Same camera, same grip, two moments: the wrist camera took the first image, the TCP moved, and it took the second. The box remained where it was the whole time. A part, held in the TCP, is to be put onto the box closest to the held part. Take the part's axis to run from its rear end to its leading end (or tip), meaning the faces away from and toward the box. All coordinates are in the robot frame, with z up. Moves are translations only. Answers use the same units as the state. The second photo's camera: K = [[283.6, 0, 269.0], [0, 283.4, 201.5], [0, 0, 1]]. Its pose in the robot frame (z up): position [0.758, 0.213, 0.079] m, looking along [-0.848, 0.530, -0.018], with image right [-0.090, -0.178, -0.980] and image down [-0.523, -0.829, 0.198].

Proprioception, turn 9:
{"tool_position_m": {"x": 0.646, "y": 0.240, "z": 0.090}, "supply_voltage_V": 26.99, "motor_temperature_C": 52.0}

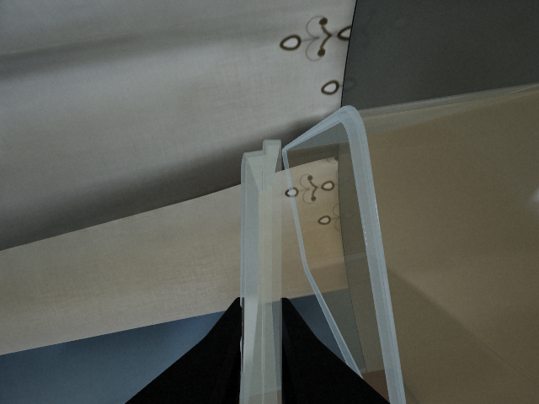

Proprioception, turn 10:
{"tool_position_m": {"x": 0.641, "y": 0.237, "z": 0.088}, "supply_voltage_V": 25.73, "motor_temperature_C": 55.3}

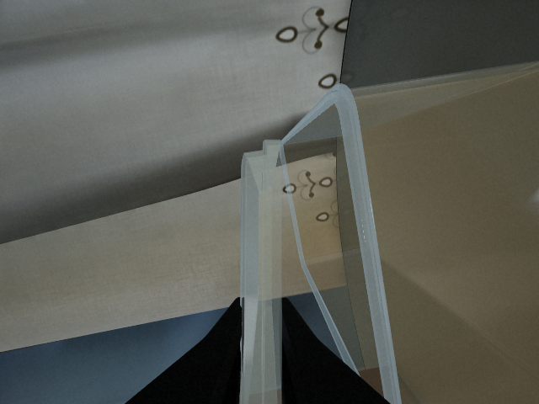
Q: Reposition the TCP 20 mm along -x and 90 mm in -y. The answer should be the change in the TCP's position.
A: {"x": -0.020, "y": -0.090, "z": 0.000}
